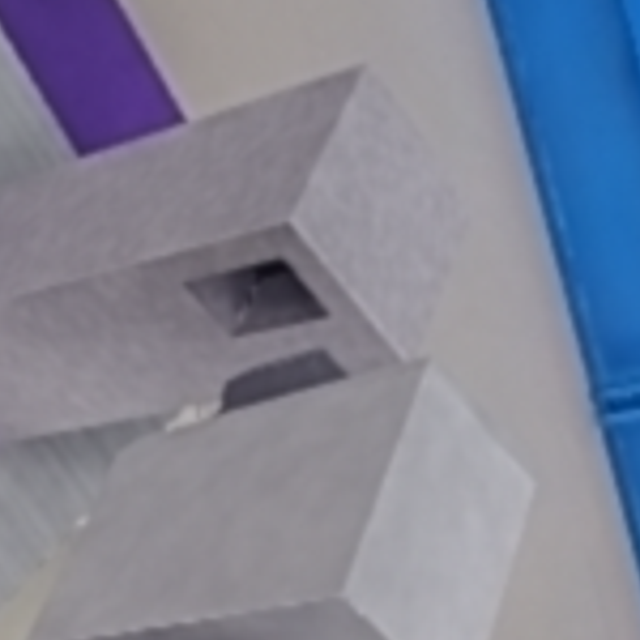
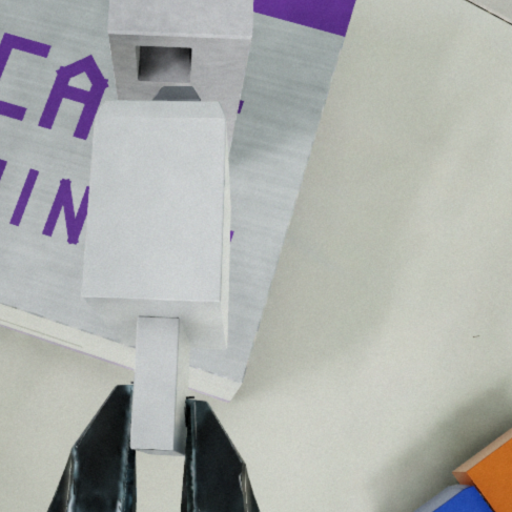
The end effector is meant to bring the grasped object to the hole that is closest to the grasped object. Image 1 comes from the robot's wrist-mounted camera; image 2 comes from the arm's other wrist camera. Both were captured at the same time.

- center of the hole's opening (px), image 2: (163, 65)
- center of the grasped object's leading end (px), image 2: (179, 98)
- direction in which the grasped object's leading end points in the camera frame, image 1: [0.32, -0.75, 0.57]
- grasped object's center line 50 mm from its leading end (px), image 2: (166, 394)

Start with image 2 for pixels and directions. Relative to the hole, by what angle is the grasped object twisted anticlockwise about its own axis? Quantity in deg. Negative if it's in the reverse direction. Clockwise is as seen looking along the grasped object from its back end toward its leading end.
4

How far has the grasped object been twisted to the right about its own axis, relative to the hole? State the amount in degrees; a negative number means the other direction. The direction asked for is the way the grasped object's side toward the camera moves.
-4
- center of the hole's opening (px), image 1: (256, 299)

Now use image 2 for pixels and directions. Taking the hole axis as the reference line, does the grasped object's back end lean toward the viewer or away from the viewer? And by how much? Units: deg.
toward, 1 deg

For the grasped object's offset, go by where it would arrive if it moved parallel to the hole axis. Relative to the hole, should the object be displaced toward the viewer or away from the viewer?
Away from the viewer

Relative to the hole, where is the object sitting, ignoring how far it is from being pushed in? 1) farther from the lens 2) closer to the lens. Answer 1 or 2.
2
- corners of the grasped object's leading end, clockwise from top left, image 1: (242, 364), (323, 339), (359, 377), (278, 399)
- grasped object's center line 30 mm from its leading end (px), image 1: (205, 593)
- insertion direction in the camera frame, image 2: [0.06, -0.96, 0.29]
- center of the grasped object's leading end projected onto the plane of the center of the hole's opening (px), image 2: (182, 45)

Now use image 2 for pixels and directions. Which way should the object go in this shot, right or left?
It should go left.
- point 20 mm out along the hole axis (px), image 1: (192, 431)
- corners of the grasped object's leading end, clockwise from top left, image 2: (158, 83), (196, 83), (200, 112), (164, 111)

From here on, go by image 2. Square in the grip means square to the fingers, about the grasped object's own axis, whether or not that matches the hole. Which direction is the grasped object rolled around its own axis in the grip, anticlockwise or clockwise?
anticlockwise
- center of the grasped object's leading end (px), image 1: (300, 370)
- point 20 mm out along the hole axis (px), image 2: (158, 168)
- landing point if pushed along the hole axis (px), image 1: (329, 305)

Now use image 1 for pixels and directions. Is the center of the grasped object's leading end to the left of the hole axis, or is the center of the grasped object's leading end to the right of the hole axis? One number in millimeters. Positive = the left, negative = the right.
-8.0
